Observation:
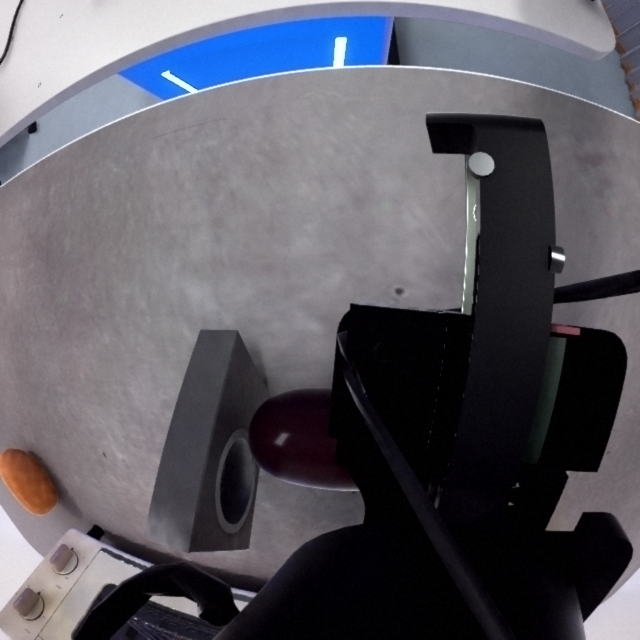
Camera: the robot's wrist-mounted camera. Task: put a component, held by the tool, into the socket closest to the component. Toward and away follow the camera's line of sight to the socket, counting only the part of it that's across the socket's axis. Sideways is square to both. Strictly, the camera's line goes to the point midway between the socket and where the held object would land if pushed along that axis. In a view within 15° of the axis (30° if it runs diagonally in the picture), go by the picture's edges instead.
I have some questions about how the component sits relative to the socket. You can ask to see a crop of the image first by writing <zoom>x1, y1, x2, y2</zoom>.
<zoom>100, 270, 460, 630</zoom>
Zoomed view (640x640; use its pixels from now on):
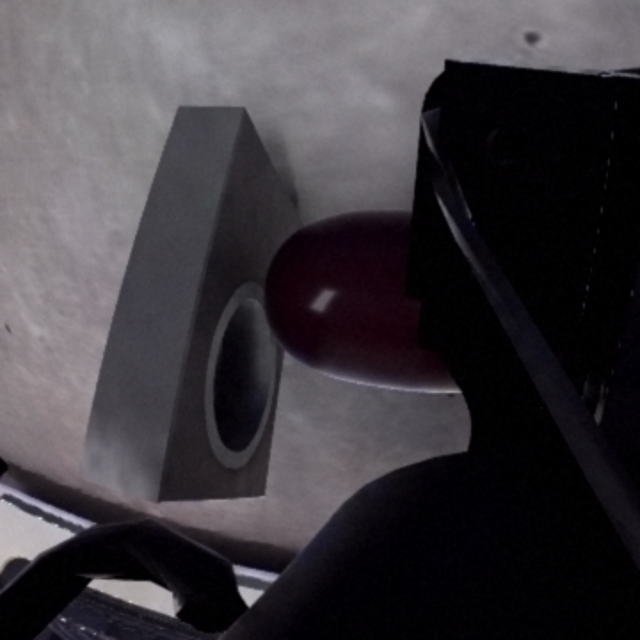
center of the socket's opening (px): x=246, y=376
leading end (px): x=268, y=284
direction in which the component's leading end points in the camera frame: [-0.99, -0.08, 0.14]
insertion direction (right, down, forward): [-0.99, 0.00, 0.12]
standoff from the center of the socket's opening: 4 mm
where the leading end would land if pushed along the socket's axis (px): x=253, y=282
